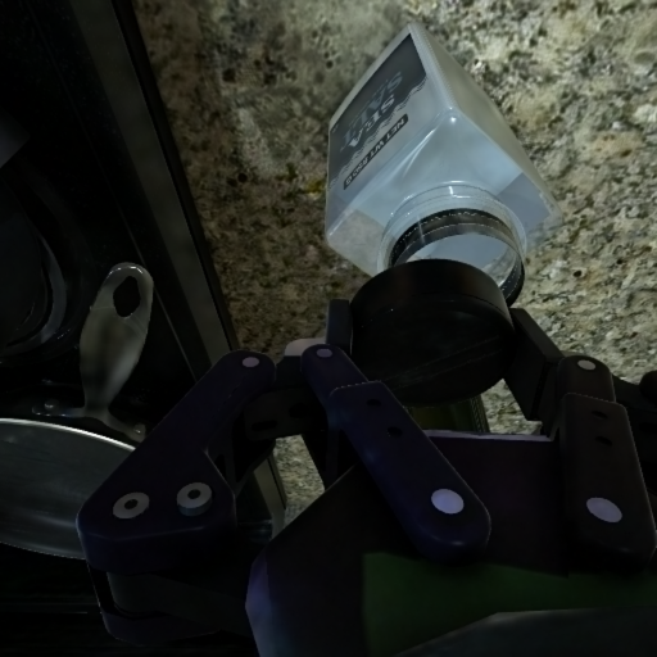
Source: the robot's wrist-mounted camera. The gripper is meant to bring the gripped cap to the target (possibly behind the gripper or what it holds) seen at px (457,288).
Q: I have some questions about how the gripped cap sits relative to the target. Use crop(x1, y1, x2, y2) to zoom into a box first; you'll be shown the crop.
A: crop(270, 70, 650, 450)
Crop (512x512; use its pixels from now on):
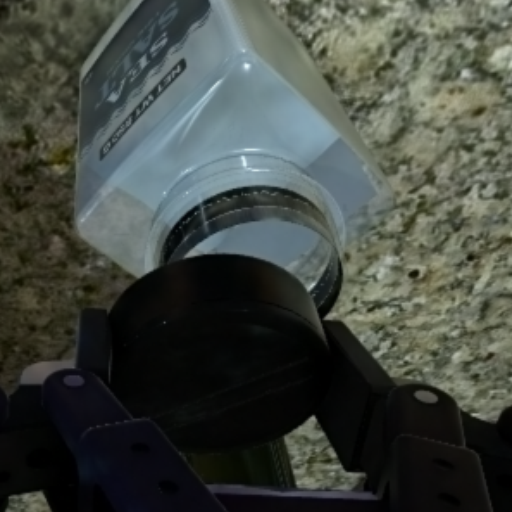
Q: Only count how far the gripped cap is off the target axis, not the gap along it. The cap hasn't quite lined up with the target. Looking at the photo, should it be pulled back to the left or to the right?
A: It should be pulled back to the right.
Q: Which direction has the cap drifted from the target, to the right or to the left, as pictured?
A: It has drifted to the left.
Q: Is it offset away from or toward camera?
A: Away
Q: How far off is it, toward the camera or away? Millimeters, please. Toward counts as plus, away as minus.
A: -1.9 mm
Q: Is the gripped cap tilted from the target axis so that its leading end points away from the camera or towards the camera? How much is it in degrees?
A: Towards, 1°
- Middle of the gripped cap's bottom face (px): (207, 335)
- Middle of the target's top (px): (252, 293)
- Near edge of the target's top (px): (239, 218)
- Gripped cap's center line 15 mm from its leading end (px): (214, 378)
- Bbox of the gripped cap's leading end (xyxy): [103, 251, 316, 401]
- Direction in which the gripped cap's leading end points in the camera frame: [0.03, -0.72, 0.69]
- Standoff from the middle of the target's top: 9.9 mm
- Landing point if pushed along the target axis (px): (203, 310)
